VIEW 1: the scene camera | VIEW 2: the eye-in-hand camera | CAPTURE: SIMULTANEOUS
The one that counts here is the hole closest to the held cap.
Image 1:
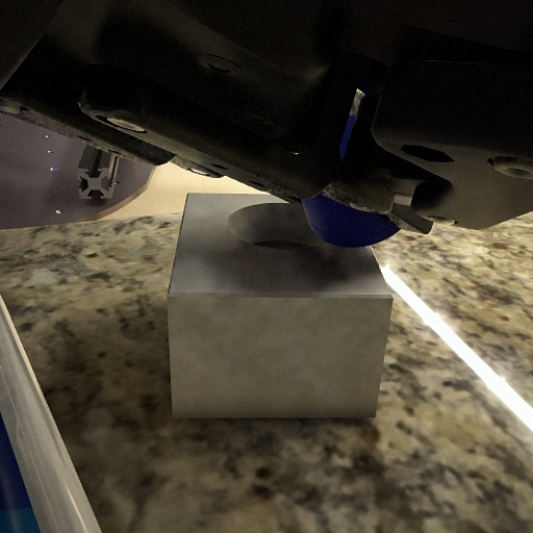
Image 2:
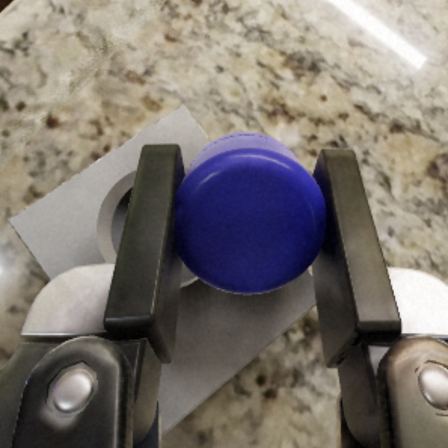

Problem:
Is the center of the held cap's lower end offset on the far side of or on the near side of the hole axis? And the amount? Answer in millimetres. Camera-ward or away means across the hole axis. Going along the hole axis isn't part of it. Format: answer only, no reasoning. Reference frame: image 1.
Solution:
3.3 mm to the near side
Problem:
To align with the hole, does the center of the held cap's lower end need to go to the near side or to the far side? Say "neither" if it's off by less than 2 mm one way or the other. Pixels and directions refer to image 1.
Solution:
Far side
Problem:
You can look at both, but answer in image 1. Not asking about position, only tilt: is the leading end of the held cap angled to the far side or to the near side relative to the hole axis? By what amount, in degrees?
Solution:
23 degrees to the far side
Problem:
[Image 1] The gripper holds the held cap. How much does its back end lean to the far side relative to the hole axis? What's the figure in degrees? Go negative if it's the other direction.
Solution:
-23
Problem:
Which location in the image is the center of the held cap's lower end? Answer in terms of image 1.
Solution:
(360,207)
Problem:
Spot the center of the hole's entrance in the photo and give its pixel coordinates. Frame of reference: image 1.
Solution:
(282,223)
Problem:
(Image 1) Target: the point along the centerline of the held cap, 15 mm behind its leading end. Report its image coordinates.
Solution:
(350,167)
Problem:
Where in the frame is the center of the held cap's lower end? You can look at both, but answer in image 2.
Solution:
(245,193)
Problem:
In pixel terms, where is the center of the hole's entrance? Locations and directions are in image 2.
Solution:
(162,225)
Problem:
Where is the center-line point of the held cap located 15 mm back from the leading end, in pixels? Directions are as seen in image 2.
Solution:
(248,217)
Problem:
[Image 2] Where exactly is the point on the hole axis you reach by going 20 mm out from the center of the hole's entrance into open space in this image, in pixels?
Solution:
(149,220)
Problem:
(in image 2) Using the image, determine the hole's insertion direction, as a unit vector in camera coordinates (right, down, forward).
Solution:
[-0.10, 0.15, 0.98]
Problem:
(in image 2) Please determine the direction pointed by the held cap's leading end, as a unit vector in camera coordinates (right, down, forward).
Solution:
[-0.04, -0.32, 0.95]
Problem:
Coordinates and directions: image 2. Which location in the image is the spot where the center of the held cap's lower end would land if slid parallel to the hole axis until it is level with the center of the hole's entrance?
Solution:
(242,197)
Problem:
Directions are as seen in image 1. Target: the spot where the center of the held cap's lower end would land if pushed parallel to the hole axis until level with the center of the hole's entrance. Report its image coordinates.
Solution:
(357,234)
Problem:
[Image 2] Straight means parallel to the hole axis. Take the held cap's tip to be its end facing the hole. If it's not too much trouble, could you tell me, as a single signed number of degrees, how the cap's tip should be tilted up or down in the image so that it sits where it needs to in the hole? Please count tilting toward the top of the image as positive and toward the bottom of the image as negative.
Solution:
-28°
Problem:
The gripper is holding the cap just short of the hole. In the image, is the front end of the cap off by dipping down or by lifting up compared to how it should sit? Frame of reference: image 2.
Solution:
up
